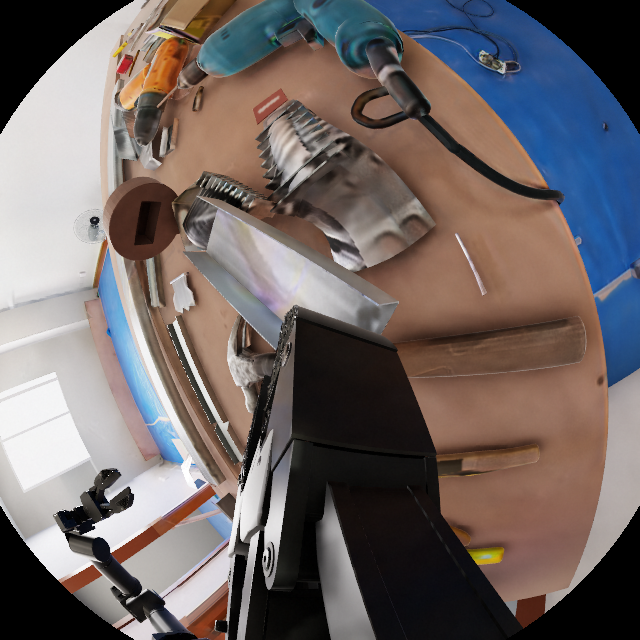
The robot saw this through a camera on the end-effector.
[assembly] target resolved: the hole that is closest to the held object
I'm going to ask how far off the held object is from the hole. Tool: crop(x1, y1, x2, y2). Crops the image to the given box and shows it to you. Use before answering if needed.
crop(80, 120, 370, 410)
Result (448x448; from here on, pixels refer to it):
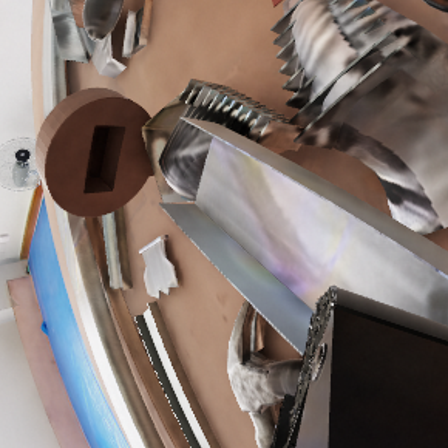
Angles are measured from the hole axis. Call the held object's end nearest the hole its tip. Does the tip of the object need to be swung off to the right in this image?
No.
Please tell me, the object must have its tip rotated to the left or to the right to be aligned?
To the left.
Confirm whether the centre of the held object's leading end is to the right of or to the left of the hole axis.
right
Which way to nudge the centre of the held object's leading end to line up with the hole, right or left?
left
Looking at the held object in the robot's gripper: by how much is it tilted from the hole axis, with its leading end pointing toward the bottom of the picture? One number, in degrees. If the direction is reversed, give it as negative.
9
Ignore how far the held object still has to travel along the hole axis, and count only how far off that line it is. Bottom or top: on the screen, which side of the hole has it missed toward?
top
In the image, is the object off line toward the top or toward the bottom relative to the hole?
Toward the top
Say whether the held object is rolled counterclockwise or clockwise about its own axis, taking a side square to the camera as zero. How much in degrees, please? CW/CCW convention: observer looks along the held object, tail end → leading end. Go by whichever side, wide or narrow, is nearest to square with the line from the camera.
27 degrees counterclockwise
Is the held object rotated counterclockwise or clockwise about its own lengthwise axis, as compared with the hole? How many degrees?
1 degree clockwise
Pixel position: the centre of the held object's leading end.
(187, 163)
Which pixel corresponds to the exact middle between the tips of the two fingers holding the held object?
(338, 364)
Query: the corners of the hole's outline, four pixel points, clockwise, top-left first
(95, 125), (126, 126), (113, 191), (83, 193)
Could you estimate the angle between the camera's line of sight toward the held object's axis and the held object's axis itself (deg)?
29
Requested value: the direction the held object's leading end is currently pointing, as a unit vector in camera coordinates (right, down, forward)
[-0.70, -0.55, 0.46]
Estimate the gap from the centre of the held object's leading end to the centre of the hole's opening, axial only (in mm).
77.4
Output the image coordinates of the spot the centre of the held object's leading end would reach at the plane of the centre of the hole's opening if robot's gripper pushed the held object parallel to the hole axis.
(127, 121)
